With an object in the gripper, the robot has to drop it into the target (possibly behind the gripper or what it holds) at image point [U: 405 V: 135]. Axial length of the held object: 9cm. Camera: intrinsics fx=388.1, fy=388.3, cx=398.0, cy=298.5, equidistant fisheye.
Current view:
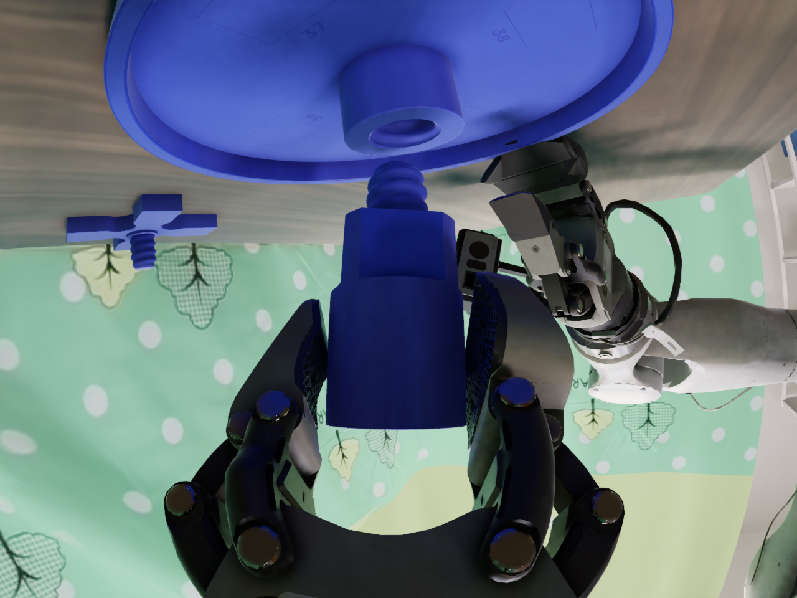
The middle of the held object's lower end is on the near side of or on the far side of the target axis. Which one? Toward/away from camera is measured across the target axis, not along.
far side
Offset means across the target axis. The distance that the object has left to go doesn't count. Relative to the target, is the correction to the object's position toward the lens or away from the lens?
Toward the lens
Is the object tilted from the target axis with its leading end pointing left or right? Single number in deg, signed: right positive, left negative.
7
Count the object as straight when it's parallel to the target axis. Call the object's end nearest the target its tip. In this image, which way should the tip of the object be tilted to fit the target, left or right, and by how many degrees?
Left, 7 degrees
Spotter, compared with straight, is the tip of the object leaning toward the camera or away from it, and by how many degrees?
Away from the camera, 19°
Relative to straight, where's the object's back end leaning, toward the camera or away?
It's leaning toward the camera.
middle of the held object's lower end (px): [396, 173]
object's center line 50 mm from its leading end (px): [396, 300]
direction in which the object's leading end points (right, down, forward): [0.00, -0.96, 0.29]
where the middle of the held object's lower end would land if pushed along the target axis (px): [392, 145]
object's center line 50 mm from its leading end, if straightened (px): [416, 304]
